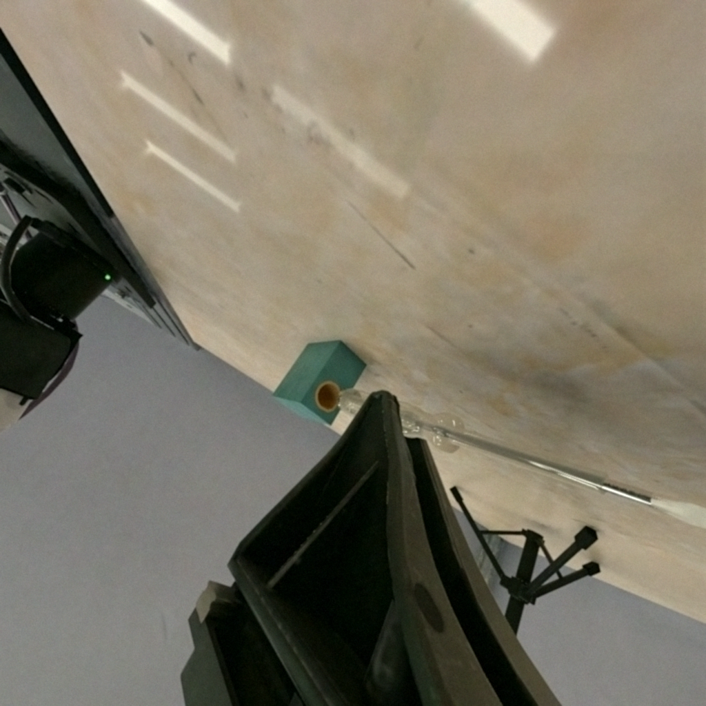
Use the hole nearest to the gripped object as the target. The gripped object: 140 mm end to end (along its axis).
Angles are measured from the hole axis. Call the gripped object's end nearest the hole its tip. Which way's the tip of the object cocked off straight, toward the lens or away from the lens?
Away
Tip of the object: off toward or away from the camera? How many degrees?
Away, 3°
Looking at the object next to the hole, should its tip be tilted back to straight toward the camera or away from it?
Its tip should be tilted back toward the camera.
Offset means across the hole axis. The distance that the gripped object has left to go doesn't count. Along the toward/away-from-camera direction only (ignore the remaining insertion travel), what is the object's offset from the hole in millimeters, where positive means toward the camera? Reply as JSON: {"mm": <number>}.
{"mm": 6.4}
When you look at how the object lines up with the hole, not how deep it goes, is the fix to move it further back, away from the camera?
Yes
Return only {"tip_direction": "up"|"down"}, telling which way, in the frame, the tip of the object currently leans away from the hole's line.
{"tip_direction": "up"}
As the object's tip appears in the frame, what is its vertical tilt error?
Tip tilted up
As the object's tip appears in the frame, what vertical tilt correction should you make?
Tip tilted down
